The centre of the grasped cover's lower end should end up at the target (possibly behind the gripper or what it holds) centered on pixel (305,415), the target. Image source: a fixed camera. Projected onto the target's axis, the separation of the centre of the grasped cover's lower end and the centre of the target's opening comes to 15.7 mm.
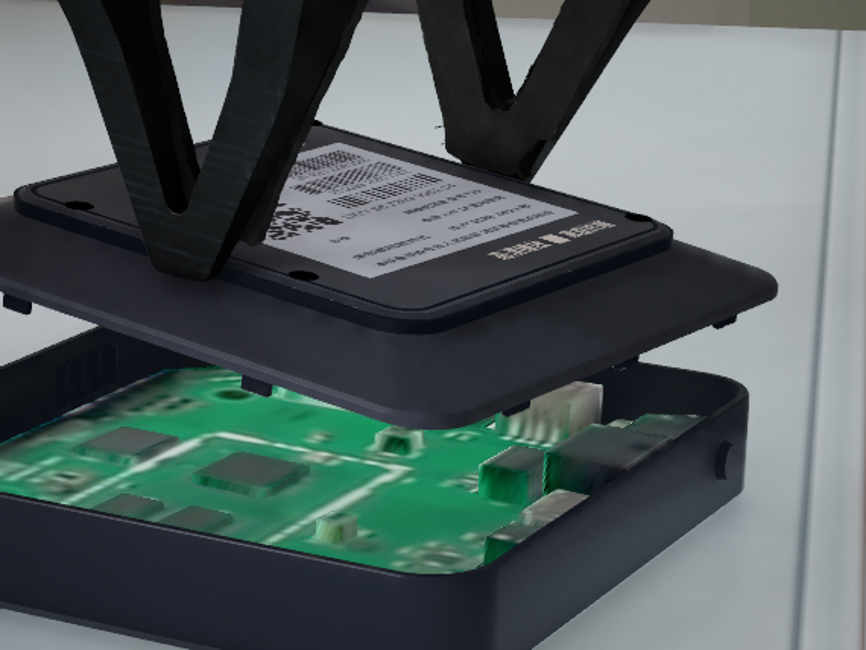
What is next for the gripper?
Swing the grasped cover's top 5 degrees left and 3 degrees away from the camera, pivoting on its bottom. Roll it 7 degrees counterclockwise, as seen from its top. Move the grasped cover 5.8 mm left and 21.2 mm towards the camera. Then slide it straight in.
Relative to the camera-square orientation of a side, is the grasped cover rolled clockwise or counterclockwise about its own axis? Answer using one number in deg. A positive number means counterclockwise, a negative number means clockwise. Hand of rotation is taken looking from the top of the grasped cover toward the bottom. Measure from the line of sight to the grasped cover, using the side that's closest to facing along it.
-34
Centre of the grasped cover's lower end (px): (343, 282)
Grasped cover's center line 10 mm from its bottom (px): (350, 223)
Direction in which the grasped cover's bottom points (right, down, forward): [-0.12, 0.94, 0.32]
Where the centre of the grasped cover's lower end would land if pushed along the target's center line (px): (342, 377)
